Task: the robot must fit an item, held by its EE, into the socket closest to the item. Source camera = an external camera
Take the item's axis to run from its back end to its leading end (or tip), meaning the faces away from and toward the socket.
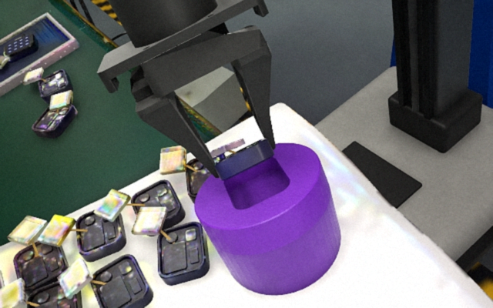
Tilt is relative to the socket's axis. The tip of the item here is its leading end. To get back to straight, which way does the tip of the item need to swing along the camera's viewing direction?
Away from the camera

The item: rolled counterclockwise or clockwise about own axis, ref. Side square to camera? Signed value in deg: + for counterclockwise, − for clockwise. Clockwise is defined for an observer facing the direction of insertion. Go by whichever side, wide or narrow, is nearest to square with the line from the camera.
0

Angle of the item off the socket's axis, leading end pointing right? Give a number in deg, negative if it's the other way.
1
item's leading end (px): [247, 166]
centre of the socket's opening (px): [255, 181]
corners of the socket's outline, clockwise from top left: [221, 178], [272, 153], [294, 185], [236, 214]
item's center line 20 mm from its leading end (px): [235, 141]
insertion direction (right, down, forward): [0.37, 0.80, 0.48]
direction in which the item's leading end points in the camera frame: [0.44, 0.89, 0.04]
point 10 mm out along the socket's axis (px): [250, 170]
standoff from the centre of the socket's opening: 13.5 mm
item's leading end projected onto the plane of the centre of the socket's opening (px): [254, 181]
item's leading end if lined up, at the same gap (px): [248, 166]
